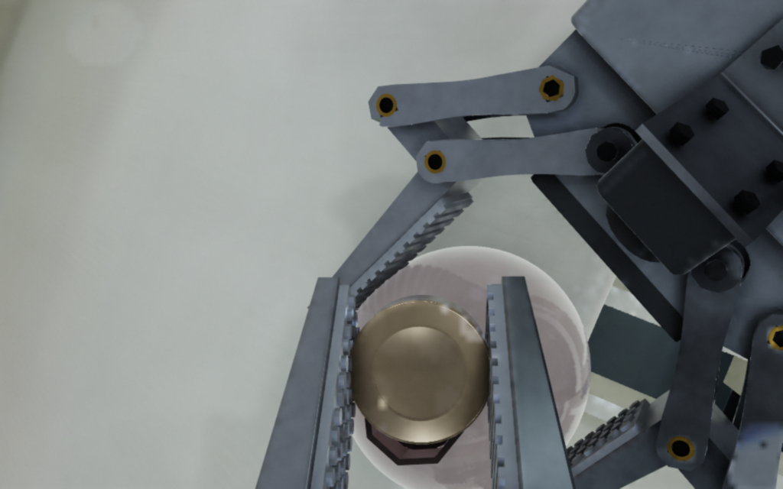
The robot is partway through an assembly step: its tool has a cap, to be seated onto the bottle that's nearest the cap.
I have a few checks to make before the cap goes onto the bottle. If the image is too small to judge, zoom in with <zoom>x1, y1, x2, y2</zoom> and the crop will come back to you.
<zoom>280, 159, 610, 489</zoom>
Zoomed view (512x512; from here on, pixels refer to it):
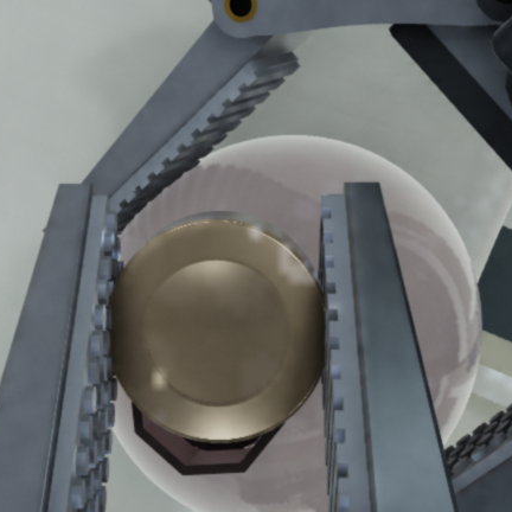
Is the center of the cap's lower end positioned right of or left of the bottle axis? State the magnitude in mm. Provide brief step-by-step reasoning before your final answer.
Leading end at (221, 313), bottle at (205, 395)
Gap along the axis ≈ 2.6 mm
Pushed straight on, it lands at (225, 311)
Its miss has a component of 19.8 px right
Scale that way ≈ 6.8 px/mm
Offset = 19.8 / 6.8 = 2.9 mm
So: right, 2.9 mm
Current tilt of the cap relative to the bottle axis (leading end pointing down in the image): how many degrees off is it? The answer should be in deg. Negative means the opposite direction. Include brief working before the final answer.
Leading end at (221, 313)
10 mm back along its center line: (218, 325)
If it were straight, that would be at (206, 322)
The difference has a component of 2.7 px down in the image
At about 7.56 px/mm, that's 2.7 / 7.56 = 0.4 mm
Its tail end leans asin(0.4 / 10) = 2° that way, so its leading end points up in the image
So: -2
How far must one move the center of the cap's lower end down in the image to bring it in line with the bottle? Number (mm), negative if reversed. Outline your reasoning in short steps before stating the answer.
Leading end at (221, 313), bottle at (205, 395)
Gap along the axis ≈ 2.6 mm
Pushed straight on, it lands at (225, 311)
Its miss has a component of 85.4 px up in the image
Scale that way ≈ 6.98 px/mm
Offset = 85.4 / 6.98 = 12.2 mm
So: 12.2
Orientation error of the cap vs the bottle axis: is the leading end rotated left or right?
left
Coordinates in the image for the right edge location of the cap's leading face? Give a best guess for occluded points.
(325, 314)
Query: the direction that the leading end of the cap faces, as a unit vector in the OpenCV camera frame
[0.08, 0.00, 1.00]
